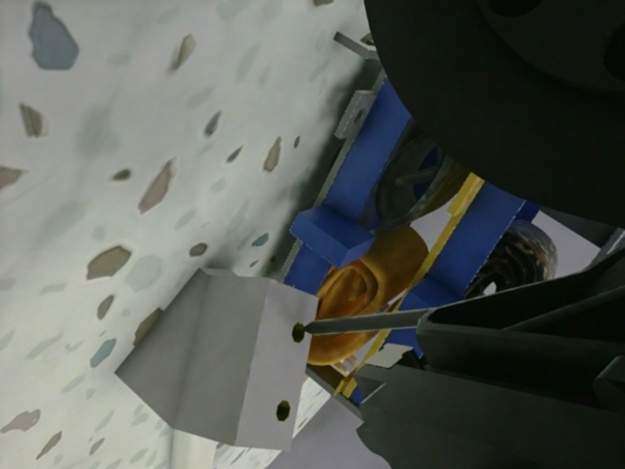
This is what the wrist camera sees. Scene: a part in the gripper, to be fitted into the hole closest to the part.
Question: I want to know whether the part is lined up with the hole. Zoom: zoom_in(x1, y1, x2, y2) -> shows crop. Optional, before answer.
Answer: zoom_in(260, 280, 360, 380)
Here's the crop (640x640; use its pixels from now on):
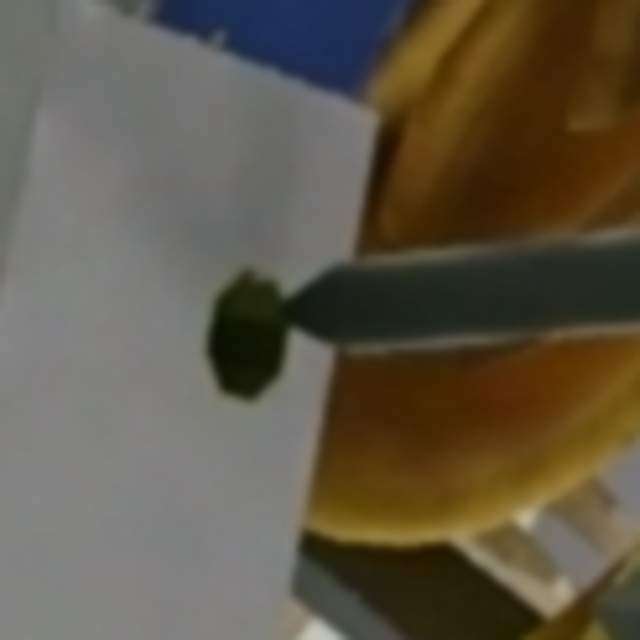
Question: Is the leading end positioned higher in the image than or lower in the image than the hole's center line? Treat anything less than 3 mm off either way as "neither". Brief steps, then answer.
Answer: Leading end at (289, 311), hole at (249, 336)
Gap along the axis ≈ 3.7 mm
Pushed straight in, it lands at (249, 307)
Its miss has a component of 28.9 px up in the image
Scale that way ≈ 13.92 px/mm
Offset = 28.9 / 13.92 = 2.1 mm
So: neither
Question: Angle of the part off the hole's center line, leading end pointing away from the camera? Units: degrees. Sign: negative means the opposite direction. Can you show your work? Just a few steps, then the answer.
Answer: Leading end at (289, 311)
30 mm back along its center line: (548, 287)
If it were straight, that would be at (630, 350)
The difference has a component of 71.4 px towards the camera
At about 8.68 px/mm, that's 71.4 / 8.68 = 8.2 mm
Its rear end leans asin(8.2 / 30) = 16° that way, so its leading end points away from the camera
So: 16
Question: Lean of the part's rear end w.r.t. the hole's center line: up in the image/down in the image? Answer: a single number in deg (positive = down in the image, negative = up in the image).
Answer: -7
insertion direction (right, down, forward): [-0.77, 0.01, 0.63]
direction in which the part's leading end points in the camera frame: [-0.58, 0.17, 0.79]
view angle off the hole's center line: 50°
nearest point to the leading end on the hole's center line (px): (288, 341)
